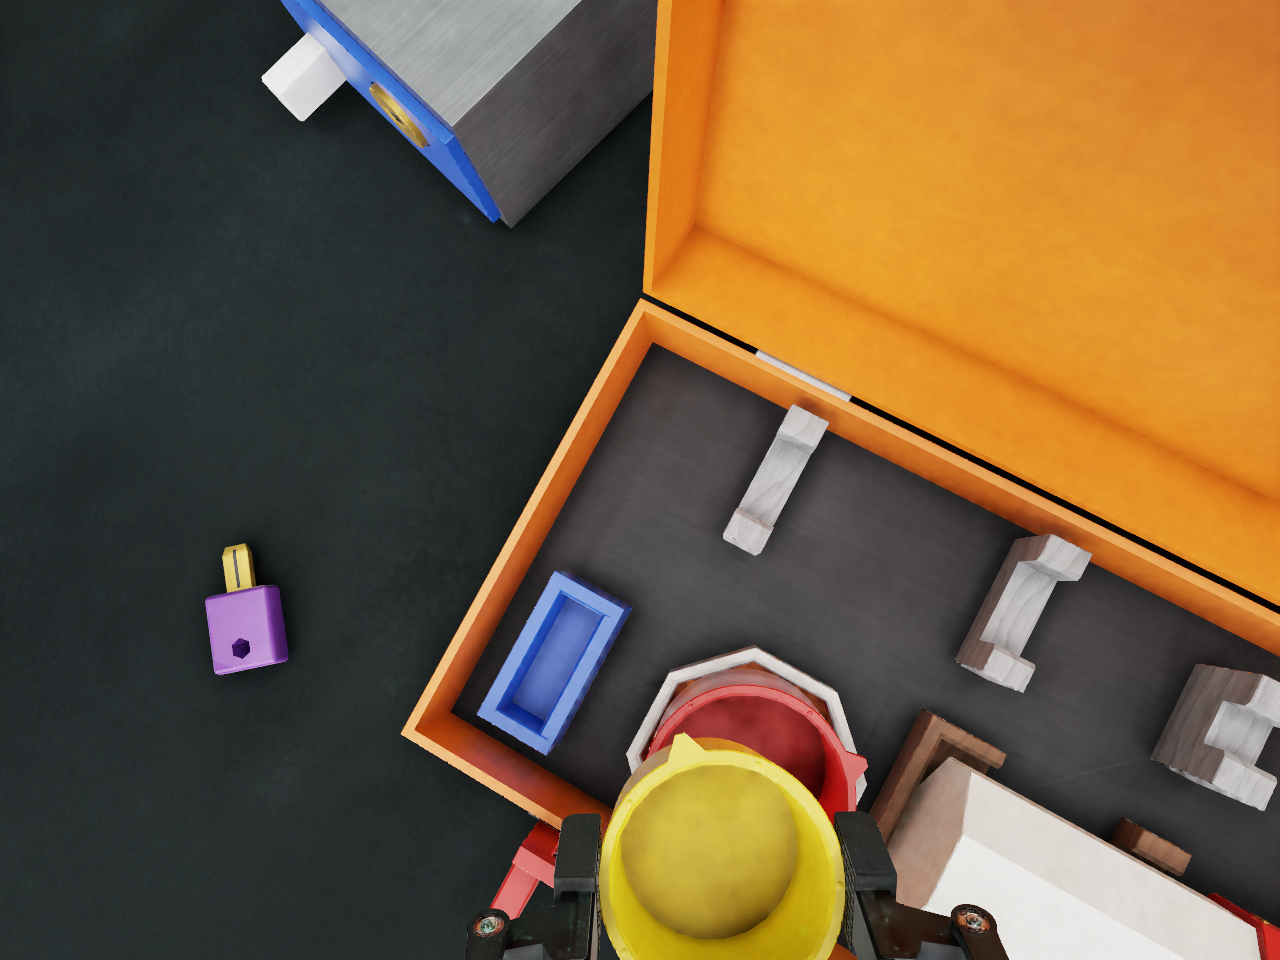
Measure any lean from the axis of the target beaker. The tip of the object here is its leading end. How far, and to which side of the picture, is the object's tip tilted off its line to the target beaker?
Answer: 4° to the left
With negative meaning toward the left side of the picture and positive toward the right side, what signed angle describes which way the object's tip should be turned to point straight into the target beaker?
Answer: +4°
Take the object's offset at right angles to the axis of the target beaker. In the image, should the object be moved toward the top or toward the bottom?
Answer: Top
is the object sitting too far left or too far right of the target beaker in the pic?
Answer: too far left
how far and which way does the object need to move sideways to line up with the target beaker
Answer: 10 mm right
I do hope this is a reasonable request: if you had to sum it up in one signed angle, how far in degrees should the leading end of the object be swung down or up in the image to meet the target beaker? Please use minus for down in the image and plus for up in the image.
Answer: +7°
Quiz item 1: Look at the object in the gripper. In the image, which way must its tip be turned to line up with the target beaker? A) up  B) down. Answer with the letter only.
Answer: A
